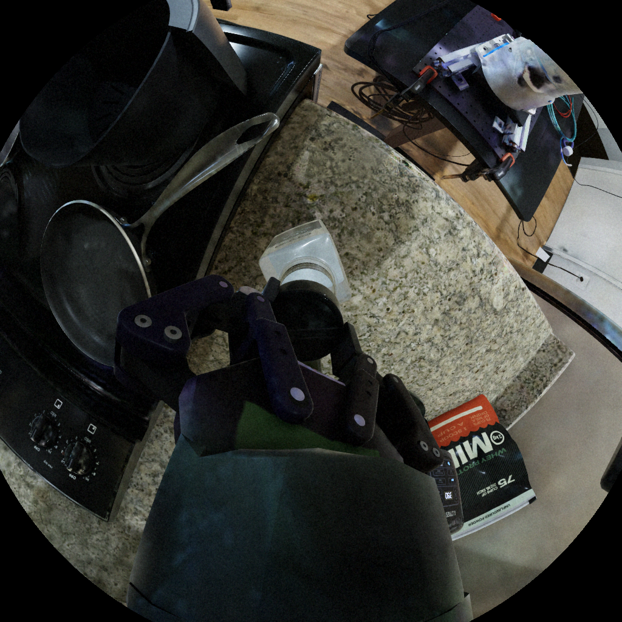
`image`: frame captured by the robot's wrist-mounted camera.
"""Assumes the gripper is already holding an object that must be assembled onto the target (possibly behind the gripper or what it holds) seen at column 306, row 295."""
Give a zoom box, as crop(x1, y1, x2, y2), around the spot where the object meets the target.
crop(240, 230, 370, 360)
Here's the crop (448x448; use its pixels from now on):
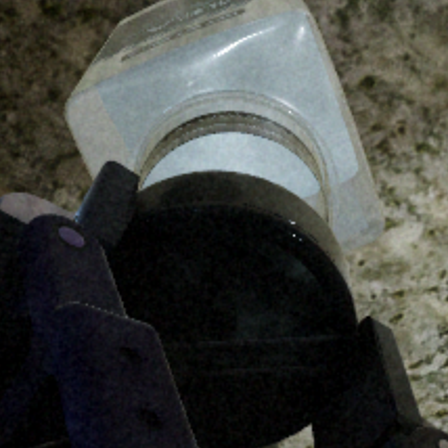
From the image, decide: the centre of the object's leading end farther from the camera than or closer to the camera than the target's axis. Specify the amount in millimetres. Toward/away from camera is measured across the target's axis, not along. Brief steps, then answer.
Leading end at (217, 294), target at (231, 225)
Gap along the axis ≈ 28.6 mm
Pushed straight on, it lands at (218, 235)
Its miss has a component of 10.4 px farther from the camera
Scale that way ≈ 3.85 px/mm
Offset = 10.4 / 3.85 = 2.7 mm
Answer: Farther, 2.7 mm
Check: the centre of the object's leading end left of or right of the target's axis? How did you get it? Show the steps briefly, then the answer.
Leading end at (217, 294), target at (231, 225)
Gap along the axis ≈ 28.6 mm
Pushed straight on, it lands at (218, 235)
Its miss has a component of 13.0 px left
Scale that way ≈ 4.23 px/mm
Offset = 13.0 / 4.23 = 3.1 mm
Answer: Left
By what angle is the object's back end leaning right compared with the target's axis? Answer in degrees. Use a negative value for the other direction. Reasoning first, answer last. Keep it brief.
Leading end at (217, 294)
10 mm back along its center line: (214, 318)
If it were straight, that would be at (217, 318)
The difference has a component of 2.5 px left
At about 5.11 px/mm, that's 2.5 / 5.11 = 0.5 mm
Its back end leans asin(0.5 / 10) = 3° that way, so its leading end points right
Answer: -3
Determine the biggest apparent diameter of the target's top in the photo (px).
205 px
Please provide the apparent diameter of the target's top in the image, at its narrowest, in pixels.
186 px
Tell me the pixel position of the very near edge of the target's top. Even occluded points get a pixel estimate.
(230, 125)
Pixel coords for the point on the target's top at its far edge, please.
(231, 315)
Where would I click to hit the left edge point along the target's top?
(127, 226)
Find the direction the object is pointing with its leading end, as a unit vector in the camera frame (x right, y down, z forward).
[0.02, -0.46, 0.89]
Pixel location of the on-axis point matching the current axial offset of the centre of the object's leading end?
(232, 282)
